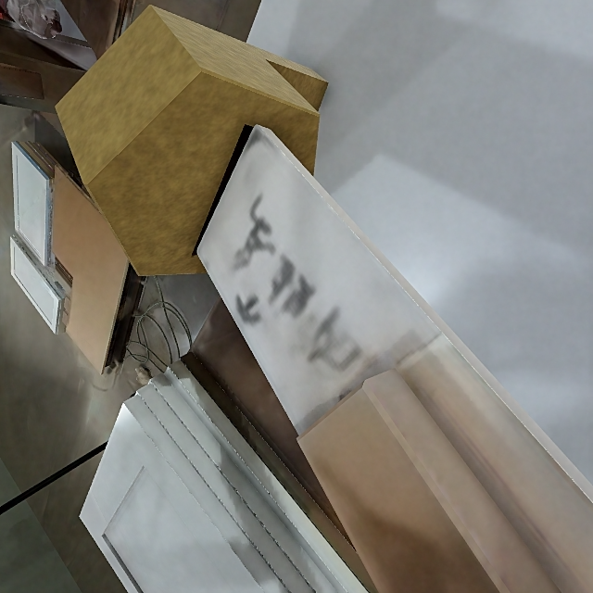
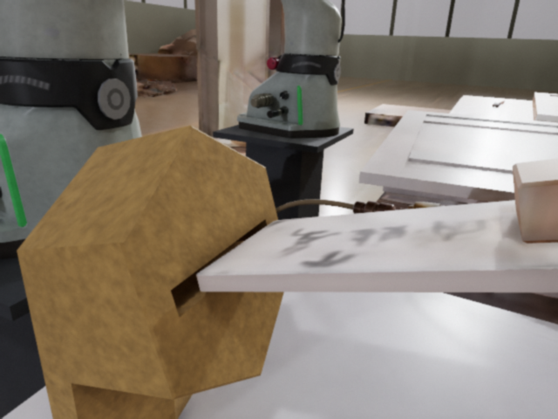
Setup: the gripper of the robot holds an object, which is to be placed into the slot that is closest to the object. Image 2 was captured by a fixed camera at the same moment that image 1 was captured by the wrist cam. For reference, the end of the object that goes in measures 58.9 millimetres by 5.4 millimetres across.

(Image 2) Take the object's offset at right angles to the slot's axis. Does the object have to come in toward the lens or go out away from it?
in
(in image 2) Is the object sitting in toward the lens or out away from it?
out
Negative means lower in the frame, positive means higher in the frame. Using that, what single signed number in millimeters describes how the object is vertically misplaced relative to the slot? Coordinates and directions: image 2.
+3.4 mm
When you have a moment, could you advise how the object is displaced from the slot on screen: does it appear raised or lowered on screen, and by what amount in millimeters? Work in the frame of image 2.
Raised, 3.4 mm
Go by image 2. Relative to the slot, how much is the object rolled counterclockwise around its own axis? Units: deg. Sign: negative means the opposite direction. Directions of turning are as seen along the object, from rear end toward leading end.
-3
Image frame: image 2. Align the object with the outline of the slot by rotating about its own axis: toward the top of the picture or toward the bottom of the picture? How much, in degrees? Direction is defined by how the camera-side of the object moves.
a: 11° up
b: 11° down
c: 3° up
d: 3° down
d
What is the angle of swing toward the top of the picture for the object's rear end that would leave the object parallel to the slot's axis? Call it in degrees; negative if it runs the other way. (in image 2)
0
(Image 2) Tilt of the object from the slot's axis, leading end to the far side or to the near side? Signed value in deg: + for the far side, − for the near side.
-1
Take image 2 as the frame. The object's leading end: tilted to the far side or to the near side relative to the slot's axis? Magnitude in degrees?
near side, 1°
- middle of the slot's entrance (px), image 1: (224, 201)
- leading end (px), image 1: (227, 195)
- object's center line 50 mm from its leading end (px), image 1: (292, 290)
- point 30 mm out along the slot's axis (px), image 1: (257, 253)
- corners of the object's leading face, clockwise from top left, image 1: (255, 122), (267, 127), (206, 250), (195, 250)
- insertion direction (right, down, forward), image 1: [-0.49, -0.75, 0.44]
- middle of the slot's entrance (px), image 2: (229, 260)
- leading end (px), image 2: (241, 250)
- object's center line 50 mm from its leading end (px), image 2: (376, 244)
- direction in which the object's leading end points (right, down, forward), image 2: [-0.88, 0.08, 0.46]
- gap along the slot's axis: 2.9 mm
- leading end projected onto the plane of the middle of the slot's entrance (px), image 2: (235, 250)
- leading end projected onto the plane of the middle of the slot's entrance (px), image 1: (224, 190)
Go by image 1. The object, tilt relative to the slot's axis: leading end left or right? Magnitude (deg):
left, 1°
